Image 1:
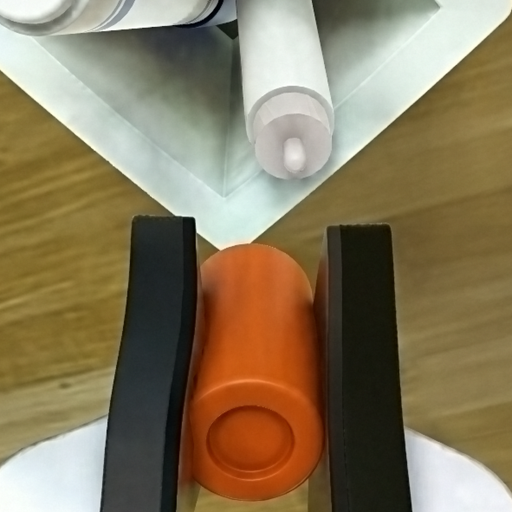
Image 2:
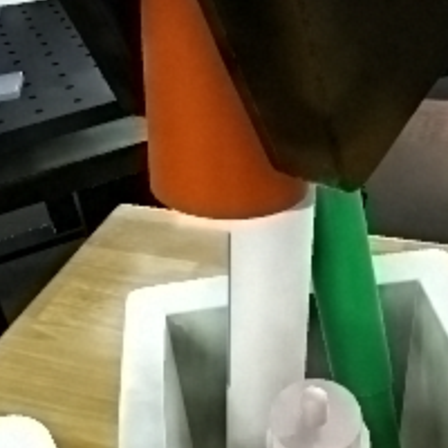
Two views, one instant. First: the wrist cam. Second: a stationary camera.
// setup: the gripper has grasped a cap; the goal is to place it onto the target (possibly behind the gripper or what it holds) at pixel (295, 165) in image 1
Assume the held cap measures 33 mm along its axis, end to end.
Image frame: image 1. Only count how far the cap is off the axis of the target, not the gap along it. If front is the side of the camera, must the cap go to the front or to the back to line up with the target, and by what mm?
To the front, 3.9 mm.
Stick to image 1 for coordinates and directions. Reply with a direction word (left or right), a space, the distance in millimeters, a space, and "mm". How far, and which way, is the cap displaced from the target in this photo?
left 6.5 mm
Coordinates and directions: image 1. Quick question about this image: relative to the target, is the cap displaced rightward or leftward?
It's displaced leftward.
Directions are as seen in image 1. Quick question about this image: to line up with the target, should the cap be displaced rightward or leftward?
It should be displaced rightward.
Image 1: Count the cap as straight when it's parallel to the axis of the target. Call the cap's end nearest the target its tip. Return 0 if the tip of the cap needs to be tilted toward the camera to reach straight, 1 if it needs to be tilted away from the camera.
0
